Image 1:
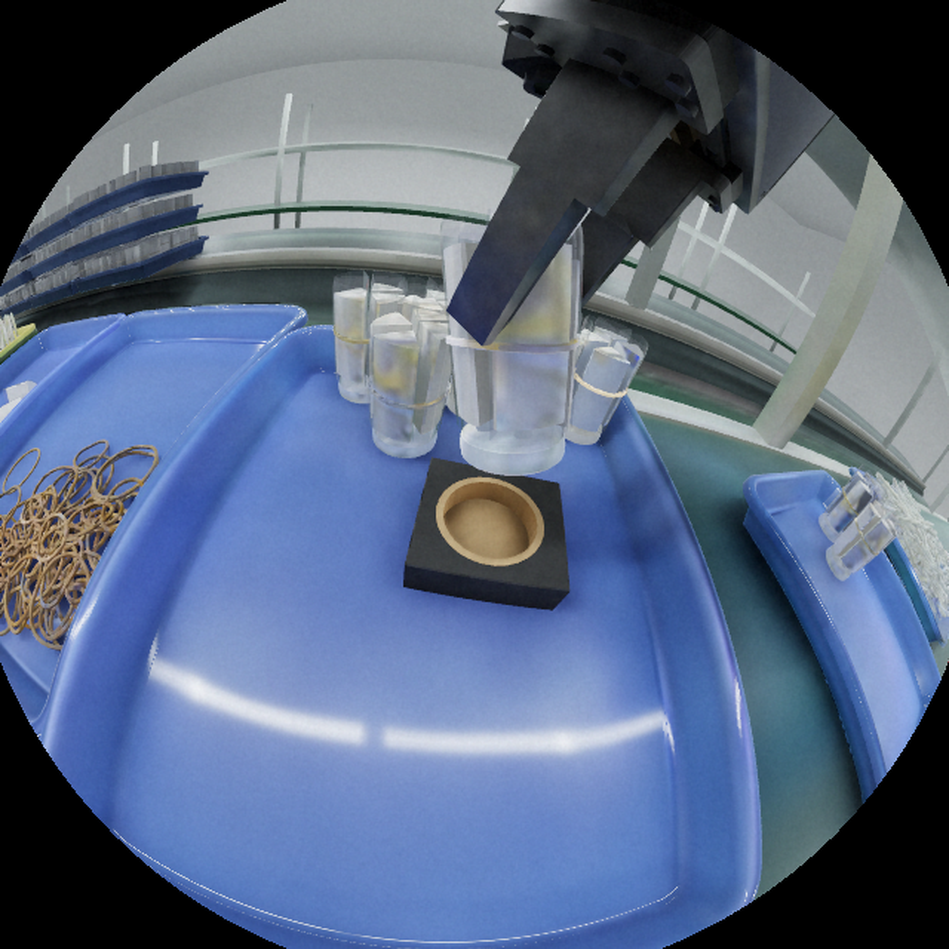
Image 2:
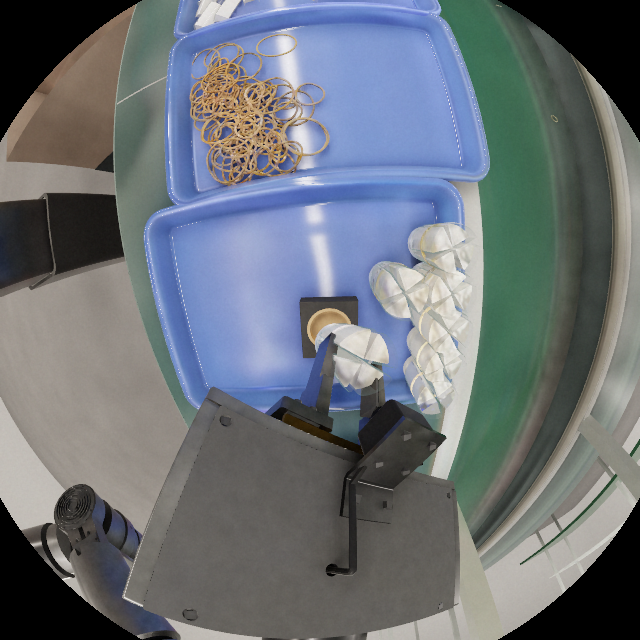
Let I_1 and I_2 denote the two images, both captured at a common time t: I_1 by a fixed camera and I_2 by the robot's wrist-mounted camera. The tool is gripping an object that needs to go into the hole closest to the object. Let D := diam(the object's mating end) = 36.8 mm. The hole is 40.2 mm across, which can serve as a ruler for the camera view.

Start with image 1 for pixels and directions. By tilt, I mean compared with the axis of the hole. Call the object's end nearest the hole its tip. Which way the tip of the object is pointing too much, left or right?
It points too much to the right.

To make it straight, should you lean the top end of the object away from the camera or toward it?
toward

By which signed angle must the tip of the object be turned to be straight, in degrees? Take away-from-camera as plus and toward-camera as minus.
+11°

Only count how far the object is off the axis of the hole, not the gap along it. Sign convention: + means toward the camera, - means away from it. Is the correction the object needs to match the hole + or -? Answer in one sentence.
The correction is +.

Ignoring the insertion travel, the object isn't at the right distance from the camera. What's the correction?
Bring it closer to the camera.

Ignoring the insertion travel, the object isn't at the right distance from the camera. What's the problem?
It's too far from the camera.
